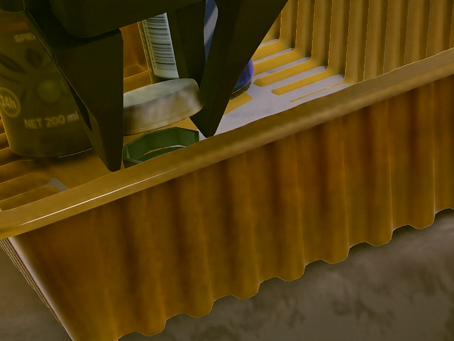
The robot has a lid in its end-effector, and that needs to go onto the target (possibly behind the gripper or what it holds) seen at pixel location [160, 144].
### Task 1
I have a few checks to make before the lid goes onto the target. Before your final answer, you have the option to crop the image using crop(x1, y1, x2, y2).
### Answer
crop(110, 40, 280, 210)
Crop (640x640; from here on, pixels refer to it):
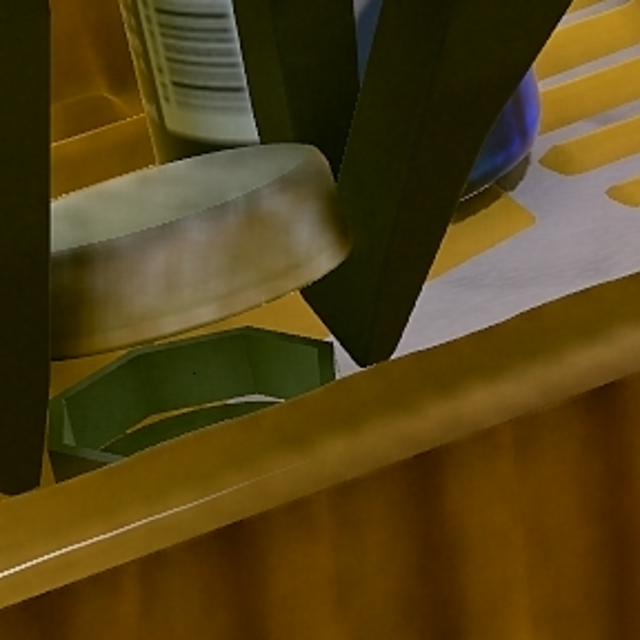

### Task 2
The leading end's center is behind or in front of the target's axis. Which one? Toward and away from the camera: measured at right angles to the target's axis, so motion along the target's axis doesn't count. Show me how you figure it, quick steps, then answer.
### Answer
Leading end at (173,300), target at (191,393)
Gap along the axis ≈ 9.7 mm
Pushed straight on, it lands at (198,402)
Its miss has a component of 10.0 px toward the viewer
Scale that way ≈ 4.45 px/mm
Offset = 10.0 / 4.45 = 2.2 mm
So: In front

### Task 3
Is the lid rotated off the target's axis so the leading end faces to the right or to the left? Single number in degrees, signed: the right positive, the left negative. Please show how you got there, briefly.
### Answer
Leading end at (173,300)
10 mm back along its center line: (140,190)
If it were straight, that would be at (148,194)
The difference has a component of 6.8 px to the left
At about 11.73 px/mm, that's 6.8 / 11.73 = 0.6 mm
Its rear end leans asin(0.6 / 10) = 3° that way, so its leading end points to the right
So: +3

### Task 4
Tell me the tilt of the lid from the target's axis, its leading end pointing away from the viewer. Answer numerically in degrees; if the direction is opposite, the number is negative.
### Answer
-11

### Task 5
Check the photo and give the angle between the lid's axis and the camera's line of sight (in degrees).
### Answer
80 deg

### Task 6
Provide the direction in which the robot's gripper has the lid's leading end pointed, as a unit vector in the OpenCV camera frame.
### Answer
[0.28, 0.94, 0.22]
